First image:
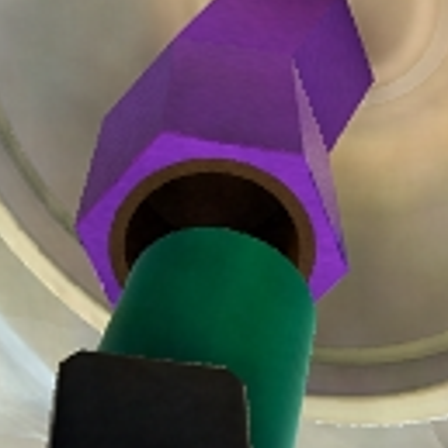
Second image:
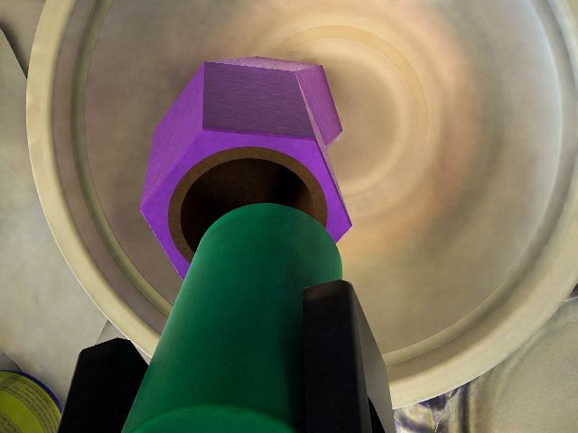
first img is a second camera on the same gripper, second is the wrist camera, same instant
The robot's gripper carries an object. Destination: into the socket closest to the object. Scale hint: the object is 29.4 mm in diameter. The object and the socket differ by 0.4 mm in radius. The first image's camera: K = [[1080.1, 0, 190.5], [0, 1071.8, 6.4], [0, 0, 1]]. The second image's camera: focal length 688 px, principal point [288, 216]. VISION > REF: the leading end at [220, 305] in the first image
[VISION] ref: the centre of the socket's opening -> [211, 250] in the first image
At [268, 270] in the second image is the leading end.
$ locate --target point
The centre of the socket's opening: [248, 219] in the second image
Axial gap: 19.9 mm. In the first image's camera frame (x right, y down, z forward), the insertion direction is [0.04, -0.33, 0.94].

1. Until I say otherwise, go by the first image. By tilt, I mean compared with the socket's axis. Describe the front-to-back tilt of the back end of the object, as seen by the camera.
Leaning away from the camera
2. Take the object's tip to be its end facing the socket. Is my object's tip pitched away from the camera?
No.
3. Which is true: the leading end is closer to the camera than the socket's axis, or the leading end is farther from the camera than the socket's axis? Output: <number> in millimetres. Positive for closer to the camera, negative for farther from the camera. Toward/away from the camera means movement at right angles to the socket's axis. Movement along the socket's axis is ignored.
3
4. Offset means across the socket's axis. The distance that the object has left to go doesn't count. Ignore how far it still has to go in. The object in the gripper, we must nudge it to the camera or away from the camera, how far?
Away from the camera, 3 mm.
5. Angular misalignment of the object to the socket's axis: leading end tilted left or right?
Right
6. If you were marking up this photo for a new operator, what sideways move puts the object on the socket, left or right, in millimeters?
Left, 2 mm
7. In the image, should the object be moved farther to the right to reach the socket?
No
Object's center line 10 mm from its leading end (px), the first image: [207, 349]
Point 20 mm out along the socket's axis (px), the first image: [208, 319]
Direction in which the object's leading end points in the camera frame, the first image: [0.21, -0.39, 0.90]
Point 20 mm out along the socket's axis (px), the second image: [253, 270]
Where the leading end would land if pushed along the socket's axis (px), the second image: [262, 219]
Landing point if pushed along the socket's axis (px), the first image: [222, 237]
